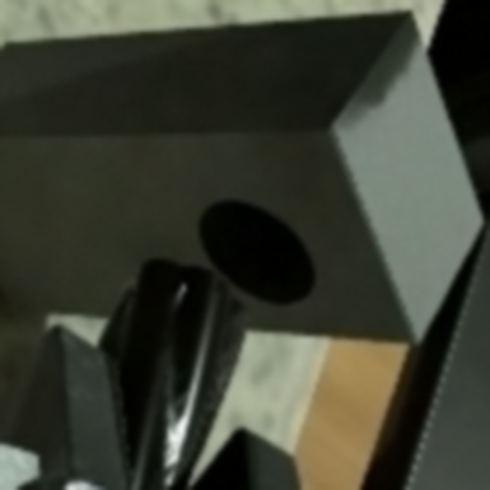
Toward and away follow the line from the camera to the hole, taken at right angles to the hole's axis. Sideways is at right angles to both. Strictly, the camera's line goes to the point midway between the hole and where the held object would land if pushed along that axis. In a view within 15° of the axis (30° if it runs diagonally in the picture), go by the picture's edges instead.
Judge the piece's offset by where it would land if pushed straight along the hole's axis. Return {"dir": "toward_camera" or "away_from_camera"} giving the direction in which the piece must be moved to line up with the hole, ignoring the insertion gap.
{"dir": "away_from_camera"}

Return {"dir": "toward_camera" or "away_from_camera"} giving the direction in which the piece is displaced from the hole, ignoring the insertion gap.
{"dir": "toward_camera"}

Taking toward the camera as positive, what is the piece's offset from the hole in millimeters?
12.1 mm

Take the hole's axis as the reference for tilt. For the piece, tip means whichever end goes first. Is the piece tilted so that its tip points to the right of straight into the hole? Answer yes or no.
no

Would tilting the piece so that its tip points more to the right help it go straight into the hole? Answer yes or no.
yes

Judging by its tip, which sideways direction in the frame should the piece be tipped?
Right
